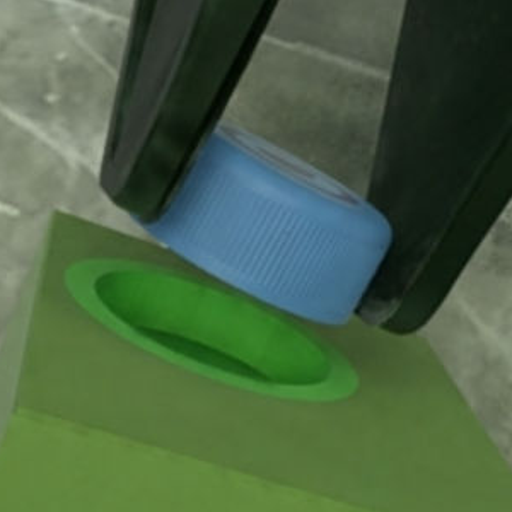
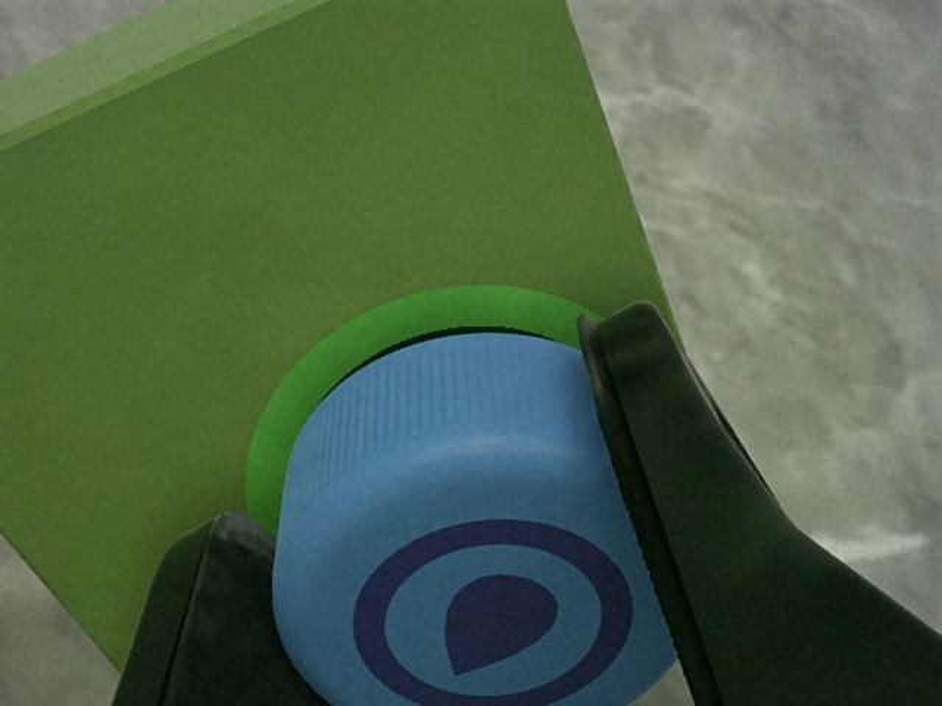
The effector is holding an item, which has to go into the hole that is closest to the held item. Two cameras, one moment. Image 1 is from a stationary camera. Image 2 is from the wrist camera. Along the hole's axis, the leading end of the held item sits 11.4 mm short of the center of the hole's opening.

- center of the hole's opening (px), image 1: [215, 325]
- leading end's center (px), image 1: [236, 258]
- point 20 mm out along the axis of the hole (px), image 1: [270, 192]
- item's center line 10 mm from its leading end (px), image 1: [273, 192]
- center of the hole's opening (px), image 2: [466, 482]
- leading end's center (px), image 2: [481, 498]
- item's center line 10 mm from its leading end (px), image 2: [489, 584]
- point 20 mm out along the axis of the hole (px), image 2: [504, 626]
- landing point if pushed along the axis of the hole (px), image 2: [461, 426]
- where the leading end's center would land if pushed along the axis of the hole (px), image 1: [204, 336]
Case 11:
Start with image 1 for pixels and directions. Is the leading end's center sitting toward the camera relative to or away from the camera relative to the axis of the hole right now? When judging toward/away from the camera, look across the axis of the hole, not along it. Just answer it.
toward
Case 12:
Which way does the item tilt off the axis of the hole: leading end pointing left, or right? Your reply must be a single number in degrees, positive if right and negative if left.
-7
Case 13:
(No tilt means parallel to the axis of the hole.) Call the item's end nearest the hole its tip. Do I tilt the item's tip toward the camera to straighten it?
No.
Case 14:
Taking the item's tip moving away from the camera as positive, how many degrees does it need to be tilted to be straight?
3°
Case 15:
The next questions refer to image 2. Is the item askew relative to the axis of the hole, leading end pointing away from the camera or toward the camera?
toward
